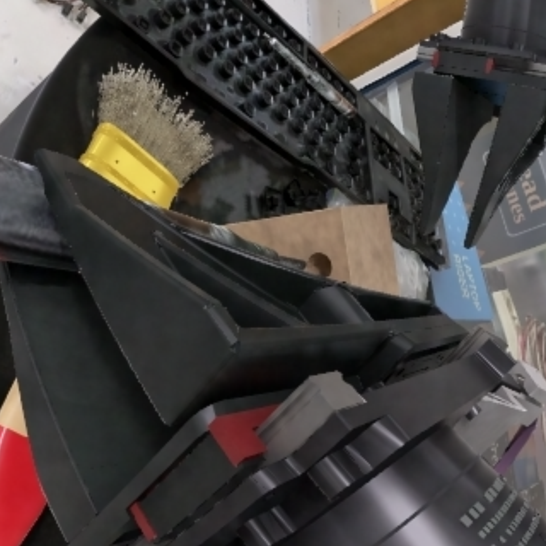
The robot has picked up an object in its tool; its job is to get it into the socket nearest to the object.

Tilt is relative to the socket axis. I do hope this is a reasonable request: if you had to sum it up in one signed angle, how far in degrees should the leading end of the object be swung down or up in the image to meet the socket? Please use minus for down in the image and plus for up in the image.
+10°
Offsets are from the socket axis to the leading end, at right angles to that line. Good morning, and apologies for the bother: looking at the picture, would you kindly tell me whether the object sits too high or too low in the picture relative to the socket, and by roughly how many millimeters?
Too high, by 2.4 mm
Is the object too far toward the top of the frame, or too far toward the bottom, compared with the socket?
Too far toward the top
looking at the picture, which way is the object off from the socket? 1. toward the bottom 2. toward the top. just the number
2
